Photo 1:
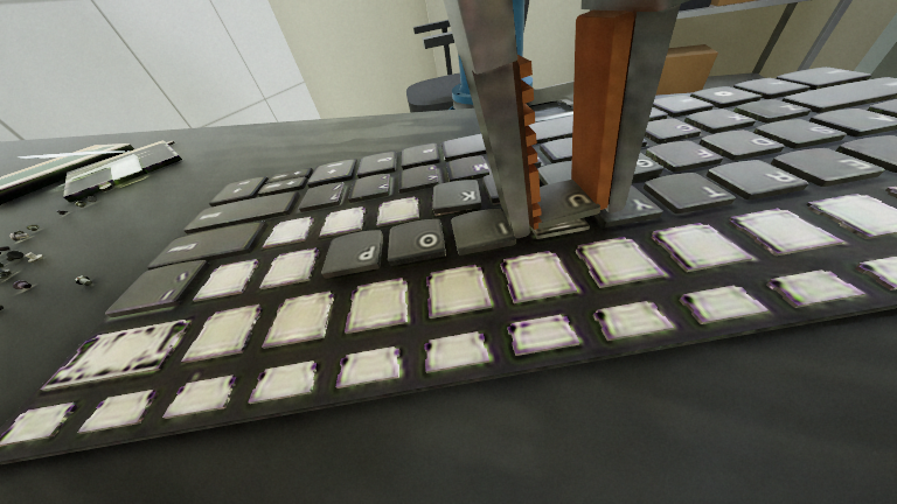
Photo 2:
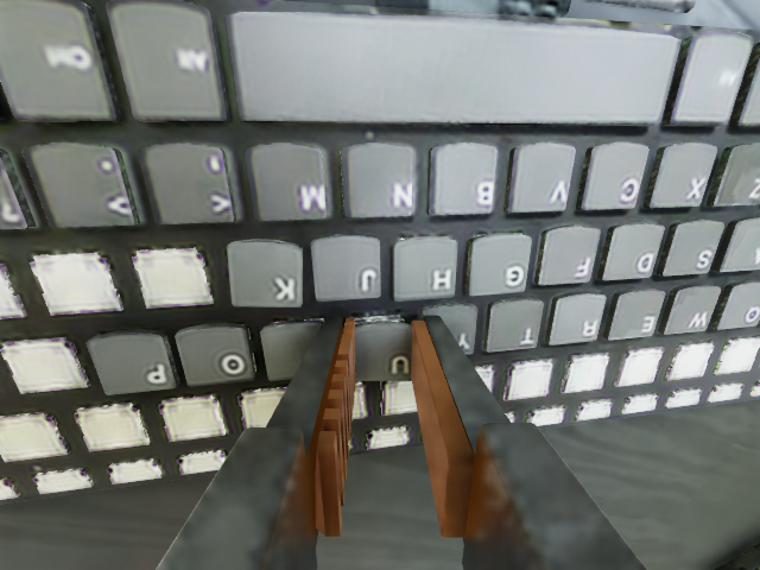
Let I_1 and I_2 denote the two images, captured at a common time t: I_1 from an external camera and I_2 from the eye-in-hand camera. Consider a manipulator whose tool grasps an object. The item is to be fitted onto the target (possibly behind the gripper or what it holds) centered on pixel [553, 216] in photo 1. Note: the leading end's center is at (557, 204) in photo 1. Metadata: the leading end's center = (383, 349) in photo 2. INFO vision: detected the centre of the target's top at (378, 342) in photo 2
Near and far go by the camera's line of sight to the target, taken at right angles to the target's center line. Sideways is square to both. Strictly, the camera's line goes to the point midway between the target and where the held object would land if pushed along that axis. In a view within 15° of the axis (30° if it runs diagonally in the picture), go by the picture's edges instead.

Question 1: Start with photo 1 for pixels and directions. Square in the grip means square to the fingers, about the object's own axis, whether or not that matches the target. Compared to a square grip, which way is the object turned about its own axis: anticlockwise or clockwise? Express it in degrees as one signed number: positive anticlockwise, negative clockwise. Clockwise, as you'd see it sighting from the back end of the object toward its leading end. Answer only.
-1
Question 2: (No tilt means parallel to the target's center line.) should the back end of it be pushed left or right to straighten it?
right
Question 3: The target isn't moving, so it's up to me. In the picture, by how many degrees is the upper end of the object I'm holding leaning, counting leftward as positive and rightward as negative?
7°
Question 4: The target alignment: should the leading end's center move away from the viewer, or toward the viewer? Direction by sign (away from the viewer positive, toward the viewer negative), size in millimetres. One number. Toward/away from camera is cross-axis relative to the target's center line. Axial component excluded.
-0.2
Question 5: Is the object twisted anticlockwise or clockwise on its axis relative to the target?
Clockwise
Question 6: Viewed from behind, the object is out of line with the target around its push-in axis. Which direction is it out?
Clockwise
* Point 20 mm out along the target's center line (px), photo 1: (563, 145)
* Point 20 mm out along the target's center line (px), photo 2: (392, 393)
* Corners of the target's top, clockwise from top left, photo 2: (350, 320), (405, 316), (404, 361), (352, 367)
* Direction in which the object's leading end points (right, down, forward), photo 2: [-0.01, -0.30, 0.95]
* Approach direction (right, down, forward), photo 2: [-0.14, -0.31, 0.94]
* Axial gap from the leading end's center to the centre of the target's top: 3.7 mm
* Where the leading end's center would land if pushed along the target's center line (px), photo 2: (380, 342)
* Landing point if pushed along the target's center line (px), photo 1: (556, 215)
